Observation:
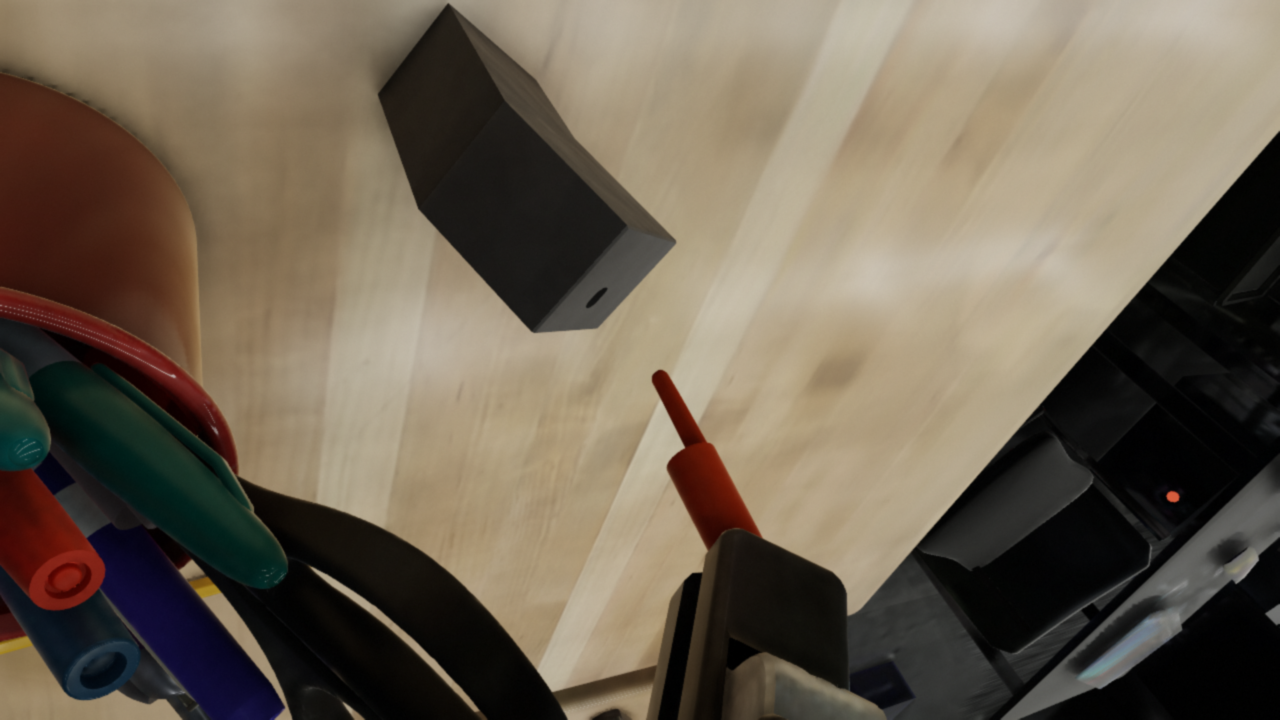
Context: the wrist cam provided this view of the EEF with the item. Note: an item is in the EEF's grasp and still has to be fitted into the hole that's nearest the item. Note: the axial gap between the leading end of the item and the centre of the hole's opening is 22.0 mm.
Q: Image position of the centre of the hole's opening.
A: x=596, y=297
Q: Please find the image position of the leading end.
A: x=657, y=372
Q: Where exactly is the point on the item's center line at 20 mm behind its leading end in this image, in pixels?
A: x=699, y=451
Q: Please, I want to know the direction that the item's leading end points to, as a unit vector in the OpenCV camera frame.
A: [-0.38, -0.72, 0.58]
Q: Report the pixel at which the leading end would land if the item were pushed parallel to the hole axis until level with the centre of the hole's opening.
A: x=584, y=296
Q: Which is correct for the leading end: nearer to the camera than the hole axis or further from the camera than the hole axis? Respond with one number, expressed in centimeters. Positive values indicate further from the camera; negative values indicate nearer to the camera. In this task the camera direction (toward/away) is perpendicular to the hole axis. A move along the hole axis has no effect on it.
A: -0.74
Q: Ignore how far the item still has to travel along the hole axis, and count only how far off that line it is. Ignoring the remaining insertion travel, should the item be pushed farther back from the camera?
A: Yes.
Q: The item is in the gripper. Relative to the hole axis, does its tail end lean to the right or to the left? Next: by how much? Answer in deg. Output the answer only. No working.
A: Left, 13°
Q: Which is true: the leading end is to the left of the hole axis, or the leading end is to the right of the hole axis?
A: Left
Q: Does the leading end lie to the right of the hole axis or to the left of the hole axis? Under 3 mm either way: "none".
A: none
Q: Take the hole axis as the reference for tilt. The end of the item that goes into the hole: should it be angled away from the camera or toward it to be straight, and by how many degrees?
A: Toward the camera, 27°
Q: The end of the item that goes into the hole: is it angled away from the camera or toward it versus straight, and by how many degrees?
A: Away from the camera, 27°
